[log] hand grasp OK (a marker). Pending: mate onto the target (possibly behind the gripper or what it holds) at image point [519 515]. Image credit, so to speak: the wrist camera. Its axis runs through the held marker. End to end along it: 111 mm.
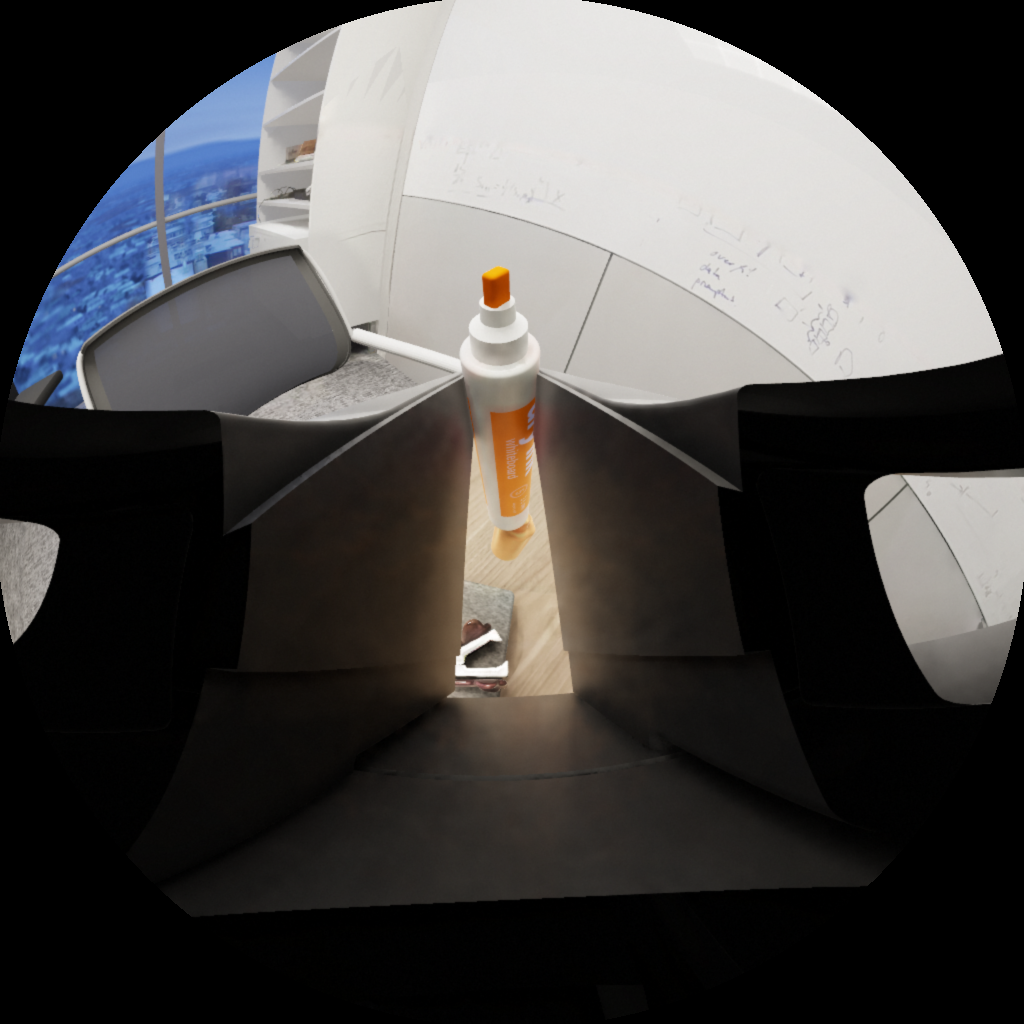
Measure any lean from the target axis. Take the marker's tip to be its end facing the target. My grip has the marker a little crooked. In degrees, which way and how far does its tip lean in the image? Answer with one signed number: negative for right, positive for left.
-8.5°
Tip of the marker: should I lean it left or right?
Left.
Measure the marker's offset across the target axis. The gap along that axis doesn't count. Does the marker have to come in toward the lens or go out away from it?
out
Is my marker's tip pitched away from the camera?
Yes.
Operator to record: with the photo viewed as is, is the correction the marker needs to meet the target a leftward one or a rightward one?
Rightward
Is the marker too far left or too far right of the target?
left
